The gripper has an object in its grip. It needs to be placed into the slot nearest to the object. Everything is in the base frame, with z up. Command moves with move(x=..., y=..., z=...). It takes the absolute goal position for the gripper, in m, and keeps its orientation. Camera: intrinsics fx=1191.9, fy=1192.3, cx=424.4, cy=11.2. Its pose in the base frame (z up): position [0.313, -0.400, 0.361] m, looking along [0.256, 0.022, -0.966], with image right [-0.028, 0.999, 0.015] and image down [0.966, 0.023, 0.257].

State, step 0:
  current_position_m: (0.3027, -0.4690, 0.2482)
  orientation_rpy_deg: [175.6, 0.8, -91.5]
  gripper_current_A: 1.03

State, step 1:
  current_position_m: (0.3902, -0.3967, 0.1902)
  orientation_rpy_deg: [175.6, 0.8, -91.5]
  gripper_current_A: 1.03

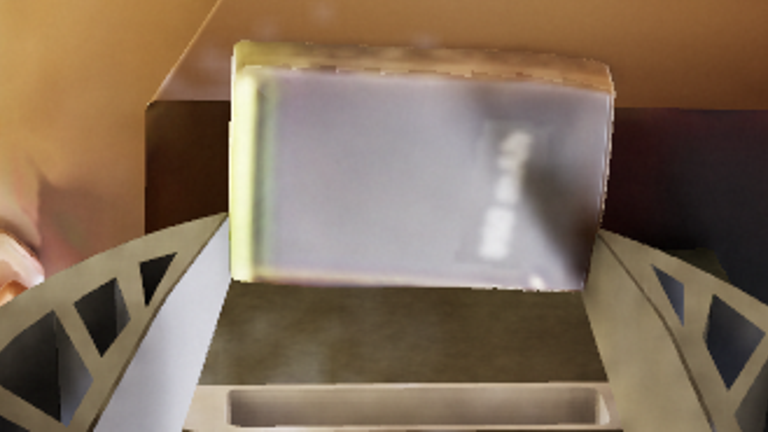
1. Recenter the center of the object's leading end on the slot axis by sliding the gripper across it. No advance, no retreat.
move(x=0.3902, y=-0.3966, z=0.1904)
